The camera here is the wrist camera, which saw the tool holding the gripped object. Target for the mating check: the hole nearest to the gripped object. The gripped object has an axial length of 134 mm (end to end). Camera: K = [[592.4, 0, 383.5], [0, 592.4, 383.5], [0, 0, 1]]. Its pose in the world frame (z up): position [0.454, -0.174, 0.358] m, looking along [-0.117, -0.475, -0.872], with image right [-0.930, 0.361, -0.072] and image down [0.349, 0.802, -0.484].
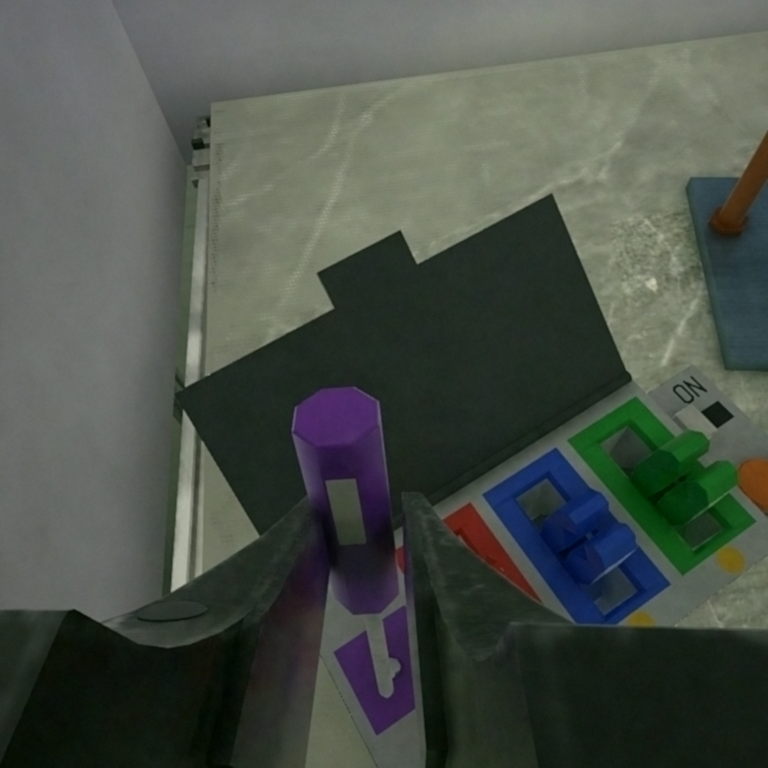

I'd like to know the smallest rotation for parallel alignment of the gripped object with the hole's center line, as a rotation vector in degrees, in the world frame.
[-19, 7, 0]
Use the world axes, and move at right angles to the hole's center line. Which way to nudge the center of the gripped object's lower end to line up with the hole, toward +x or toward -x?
-x
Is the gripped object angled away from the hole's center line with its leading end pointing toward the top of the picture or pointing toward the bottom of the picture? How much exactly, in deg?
down, 20.0°
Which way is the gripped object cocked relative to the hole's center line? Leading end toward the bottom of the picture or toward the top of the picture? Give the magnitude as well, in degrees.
down, 20.0°
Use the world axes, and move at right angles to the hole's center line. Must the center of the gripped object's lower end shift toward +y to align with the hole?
no
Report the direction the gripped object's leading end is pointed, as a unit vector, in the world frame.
[0.11, 0.32, -0.94]
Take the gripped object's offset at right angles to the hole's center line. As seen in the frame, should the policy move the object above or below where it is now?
Above
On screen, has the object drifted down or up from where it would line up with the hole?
Down
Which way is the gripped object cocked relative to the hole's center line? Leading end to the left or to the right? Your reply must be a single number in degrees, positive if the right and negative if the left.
0.6
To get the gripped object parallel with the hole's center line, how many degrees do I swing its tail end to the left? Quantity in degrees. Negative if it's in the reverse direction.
-0.6
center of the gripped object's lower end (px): (387, 693)
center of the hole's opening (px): (391, 667)
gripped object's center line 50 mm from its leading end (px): (374, 622)
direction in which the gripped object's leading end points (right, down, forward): [0.08, 0.75, 0.65]
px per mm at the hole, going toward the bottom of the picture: 2.8
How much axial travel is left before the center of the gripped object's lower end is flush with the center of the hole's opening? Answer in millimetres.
Hard to tell from nearly end-on: about 18 to 45 mm. A look from the side would settle it.
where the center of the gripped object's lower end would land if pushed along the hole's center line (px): (392, 695)
